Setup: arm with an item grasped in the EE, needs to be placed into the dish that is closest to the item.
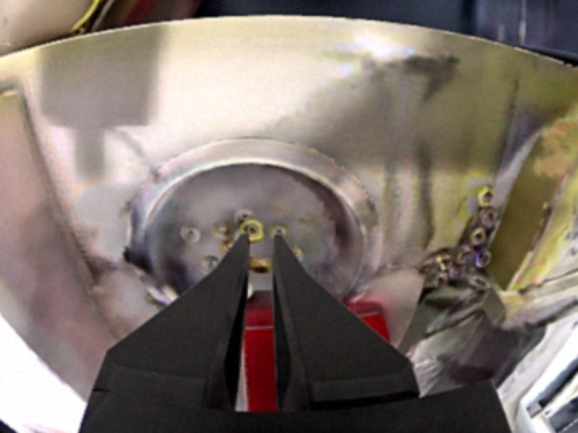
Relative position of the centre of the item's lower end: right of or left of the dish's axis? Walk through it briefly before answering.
Leading end at [261, 261], dish at [252, 265]
Gap along the axis ≈ 2.8 mm
Pushed straight in, it lands at [261, 257]
Its miss has a component of 8.4 px right
Scale that way ≈ 2.41 px/mm
Offset = 8.4 / 2.41 = 3.5 mm
So: Right
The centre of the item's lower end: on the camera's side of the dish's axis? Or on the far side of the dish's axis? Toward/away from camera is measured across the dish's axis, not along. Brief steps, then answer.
Leading end at [261, 261], dish at [252, 265]
Gap along the axis ≈ 2.8 mm
Pushed straight in, it lands at [261, 257]
Its miss has a component of 9.0 px towards the camera
Scale that way ≈ 1.79 px/mm
Offset = 9.0 / 1.79 = 5.0 mm
So: Camera's side
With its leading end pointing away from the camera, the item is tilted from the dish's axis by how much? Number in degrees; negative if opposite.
-29
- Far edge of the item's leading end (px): [260, 266]
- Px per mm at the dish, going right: 2.4
